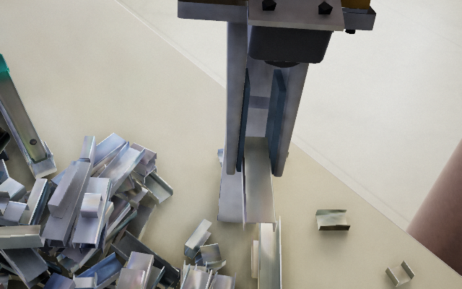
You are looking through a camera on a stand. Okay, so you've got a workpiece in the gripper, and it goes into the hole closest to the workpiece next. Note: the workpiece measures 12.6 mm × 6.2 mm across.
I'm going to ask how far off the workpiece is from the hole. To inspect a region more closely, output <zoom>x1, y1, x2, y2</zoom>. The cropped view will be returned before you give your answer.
<zoom>170, 80, 370, 280</zoom>
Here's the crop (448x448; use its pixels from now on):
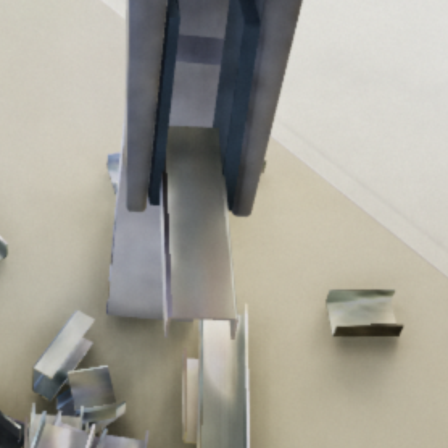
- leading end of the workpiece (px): (189, 137)
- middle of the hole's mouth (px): (194, 49)
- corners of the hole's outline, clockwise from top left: (163, 33), (229, 39), (224, 65), (159, 59)
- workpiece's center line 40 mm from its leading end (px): (198, 289)
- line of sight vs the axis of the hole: 43°
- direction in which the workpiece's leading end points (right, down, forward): [-0.01, -0.70, 0.72]
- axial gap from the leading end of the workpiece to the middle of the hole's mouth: 22.8 mm
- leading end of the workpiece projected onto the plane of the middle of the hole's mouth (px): (191, 62)
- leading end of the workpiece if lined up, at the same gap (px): (192, 124)
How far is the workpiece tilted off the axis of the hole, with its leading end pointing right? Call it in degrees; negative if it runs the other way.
-4
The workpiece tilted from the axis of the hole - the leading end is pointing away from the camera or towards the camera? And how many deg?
away, 3°
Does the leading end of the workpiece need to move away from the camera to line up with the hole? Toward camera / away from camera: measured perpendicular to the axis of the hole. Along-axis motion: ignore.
no
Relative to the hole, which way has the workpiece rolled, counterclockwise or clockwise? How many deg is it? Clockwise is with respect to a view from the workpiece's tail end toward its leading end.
counterclockwise, 1°
